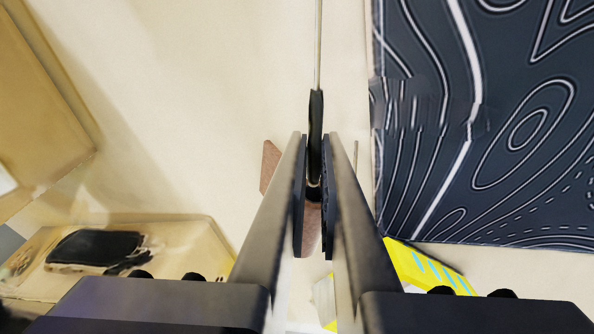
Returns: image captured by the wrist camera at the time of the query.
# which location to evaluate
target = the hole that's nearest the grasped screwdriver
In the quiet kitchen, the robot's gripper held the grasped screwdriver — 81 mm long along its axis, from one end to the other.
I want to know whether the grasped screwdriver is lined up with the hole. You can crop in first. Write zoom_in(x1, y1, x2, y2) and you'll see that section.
zoom_in(260, 100, 370, 210)
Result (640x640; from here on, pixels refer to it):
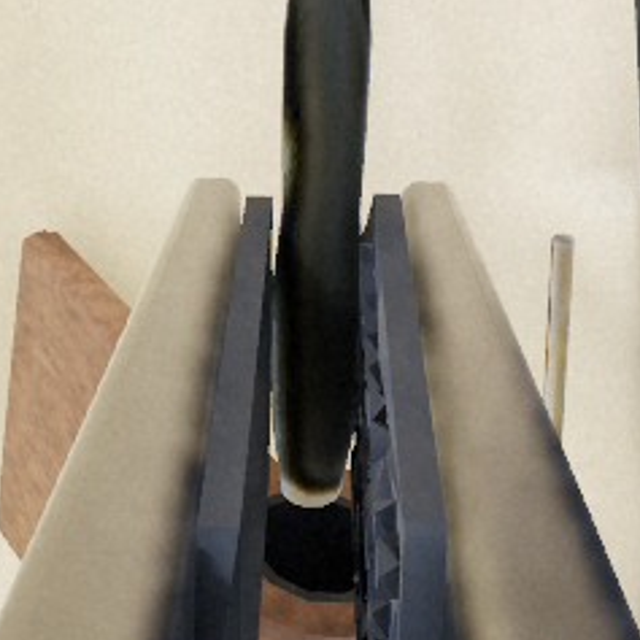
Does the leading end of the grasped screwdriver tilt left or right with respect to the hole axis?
right
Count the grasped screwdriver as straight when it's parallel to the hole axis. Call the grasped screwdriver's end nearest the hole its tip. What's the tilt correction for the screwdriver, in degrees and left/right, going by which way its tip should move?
10° left
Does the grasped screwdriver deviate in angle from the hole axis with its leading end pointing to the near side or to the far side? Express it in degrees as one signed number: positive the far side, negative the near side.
-1
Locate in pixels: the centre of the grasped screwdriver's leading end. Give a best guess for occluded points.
(310, 487)
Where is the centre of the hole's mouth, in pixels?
(318, 543)
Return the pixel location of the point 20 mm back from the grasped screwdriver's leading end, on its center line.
(317, 285)
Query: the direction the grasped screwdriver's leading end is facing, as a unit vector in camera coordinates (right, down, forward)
[0.01, 0.79, 0.61]
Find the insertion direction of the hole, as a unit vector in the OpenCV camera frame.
[-0.16, 0.75, 0.65]
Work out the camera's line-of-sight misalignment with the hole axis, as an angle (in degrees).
45
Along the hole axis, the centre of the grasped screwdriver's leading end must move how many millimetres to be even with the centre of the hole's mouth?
6 mm
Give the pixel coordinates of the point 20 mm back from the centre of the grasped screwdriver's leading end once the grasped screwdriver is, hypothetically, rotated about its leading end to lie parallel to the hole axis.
(364, 298)
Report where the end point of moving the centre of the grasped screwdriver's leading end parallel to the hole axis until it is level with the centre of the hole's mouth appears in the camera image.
(296, 537)
